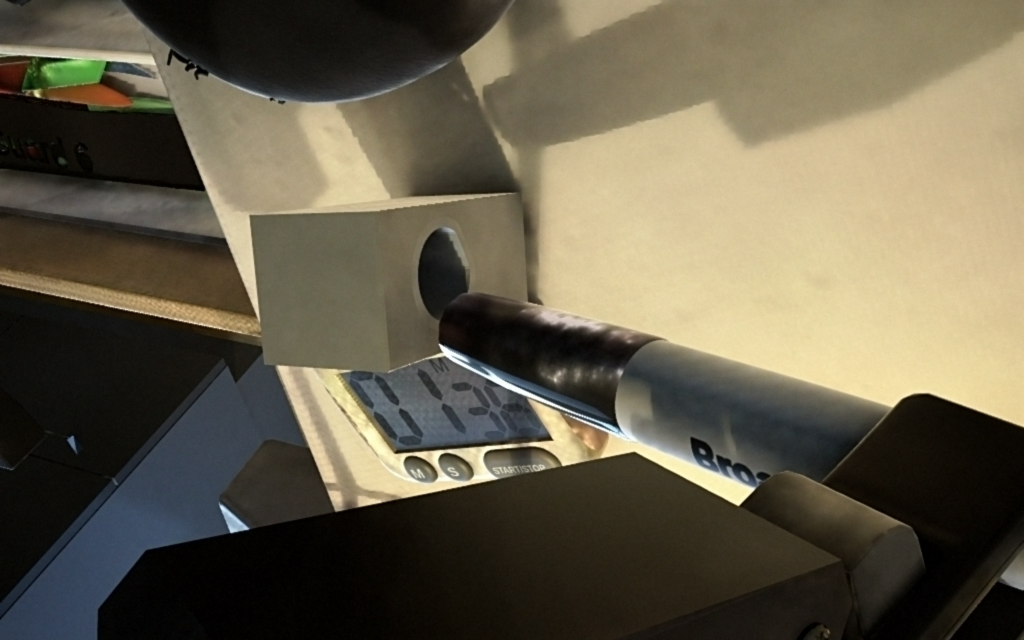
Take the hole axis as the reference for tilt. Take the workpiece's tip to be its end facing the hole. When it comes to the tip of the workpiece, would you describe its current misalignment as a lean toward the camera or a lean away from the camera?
Away
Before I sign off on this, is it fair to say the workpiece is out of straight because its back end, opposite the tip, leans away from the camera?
No
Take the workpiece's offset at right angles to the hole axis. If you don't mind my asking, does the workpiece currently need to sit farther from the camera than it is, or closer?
farther
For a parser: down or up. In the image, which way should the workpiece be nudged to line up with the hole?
up
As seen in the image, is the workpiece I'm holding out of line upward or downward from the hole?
downward
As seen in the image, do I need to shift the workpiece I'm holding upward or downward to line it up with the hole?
upward
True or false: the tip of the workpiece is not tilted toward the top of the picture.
False
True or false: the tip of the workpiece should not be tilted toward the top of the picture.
True
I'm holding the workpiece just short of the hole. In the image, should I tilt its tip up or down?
Down
